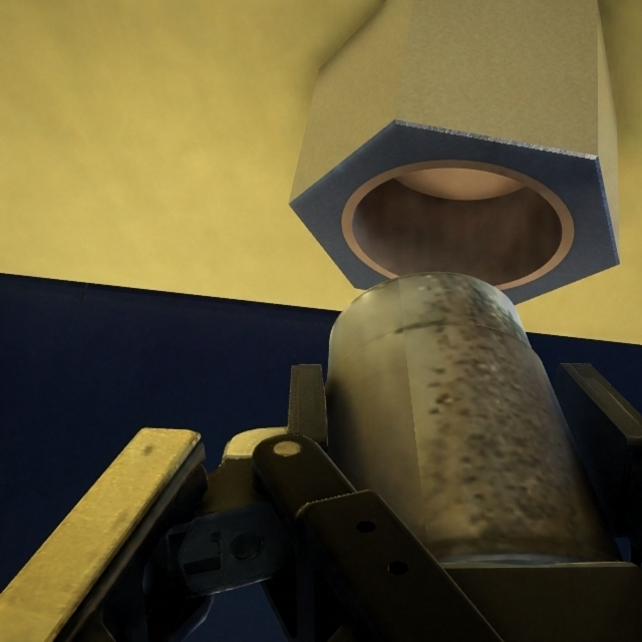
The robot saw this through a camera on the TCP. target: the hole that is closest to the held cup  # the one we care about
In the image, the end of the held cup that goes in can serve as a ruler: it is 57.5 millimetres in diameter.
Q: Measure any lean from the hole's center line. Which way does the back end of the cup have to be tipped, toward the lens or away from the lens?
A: Away from the lens
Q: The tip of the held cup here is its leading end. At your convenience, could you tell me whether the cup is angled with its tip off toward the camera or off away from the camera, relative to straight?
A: Away
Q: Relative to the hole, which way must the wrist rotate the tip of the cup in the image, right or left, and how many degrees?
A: Right, 12 degrees
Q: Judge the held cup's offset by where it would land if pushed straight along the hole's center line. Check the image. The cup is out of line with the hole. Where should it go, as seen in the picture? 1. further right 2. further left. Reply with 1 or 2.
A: 1
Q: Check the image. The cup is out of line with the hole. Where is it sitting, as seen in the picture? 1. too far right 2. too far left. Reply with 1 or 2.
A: 2
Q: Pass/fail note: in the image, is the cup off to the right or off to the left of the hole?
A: Off to the left
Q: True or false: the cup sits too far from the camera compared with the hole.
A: False
